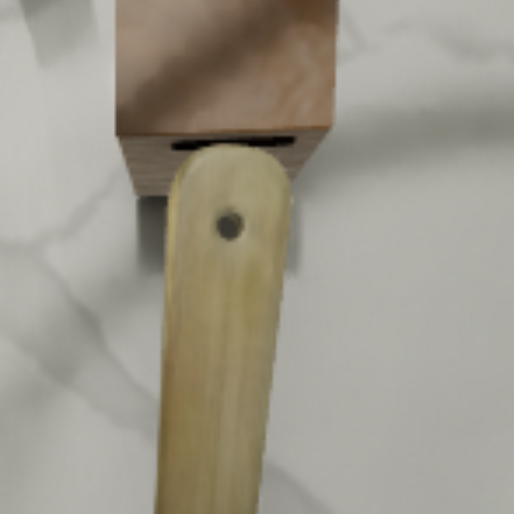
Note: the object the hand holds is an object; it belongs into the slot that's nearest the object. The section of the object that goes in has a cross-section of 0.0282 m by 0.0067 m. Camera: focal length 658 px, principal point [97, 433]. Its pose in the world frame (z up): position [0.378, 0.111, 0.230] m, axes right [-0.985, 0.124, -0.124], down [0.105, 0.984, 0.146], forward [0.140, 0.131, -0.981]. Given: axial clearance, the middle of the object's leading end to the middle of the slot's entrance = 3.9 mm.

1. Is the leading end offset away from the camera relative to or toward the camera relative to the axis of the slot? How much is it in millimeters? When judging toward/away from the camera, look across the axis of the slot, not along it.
Unclear from this view: somewhere between 16.0 mm toward and 3.0 mm toward. I'd look again from closer, or from another side.

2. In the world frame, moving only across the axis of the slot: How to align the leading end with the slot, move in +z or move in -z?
-z

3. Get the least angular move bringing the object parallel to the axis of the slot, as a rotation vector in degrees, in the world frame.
[0, 0, 4]

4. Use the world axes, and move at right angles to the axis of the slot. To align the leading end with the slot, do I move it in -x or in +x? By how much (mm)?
-x, 0.4 mm

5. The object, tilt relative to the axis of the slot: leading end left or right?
Right

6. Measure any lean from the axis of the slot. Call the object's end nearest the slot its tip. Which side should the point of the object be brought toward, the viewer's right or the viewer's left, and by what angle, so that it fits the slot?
The viewer's left, 4°

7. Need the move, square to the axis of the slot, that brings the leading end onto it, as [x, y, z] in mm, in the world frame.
[-0.4, 0.0, -12.0]
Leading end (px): [234, 146]
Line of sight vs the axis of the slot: 75°
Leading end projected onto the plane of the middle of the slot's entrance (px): [234, 128]
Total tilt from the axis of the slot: 4°
